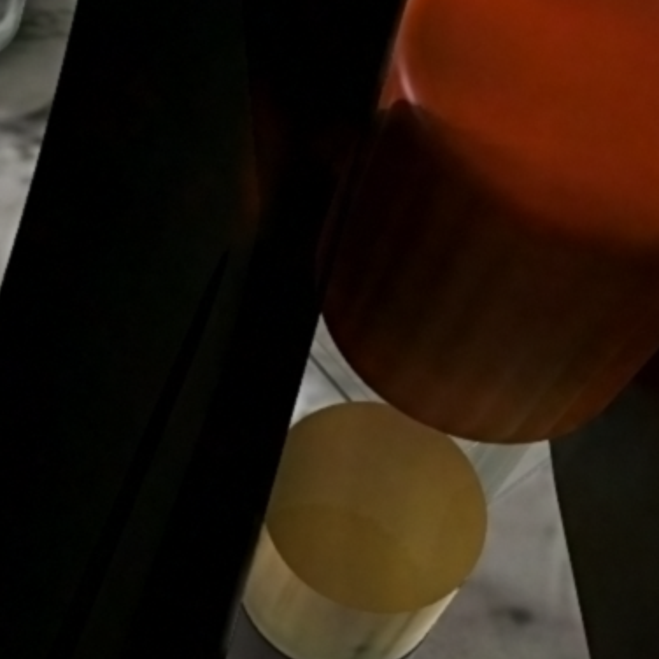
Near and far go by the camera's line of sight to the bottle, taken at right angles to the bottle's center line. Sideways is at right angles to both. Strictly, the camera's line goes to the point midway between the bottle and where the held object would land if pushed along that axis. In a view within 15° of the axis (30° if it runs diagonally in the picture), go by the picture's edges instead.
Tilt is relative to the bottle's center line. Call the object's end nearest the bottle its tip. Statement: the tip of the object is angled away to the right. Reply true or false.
false
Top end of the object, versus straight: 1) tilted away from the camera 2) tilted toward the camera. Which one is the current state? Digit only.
2
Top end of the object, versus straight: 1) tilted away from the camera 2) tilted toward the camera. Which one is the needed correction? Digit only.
1
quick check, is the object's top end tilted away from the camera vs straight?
no
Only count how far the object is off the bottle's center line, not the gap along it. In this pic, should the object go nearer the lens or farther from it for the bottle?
Nearer
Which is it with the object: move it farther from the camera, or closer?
Move it closer to the camera, 2 mm.
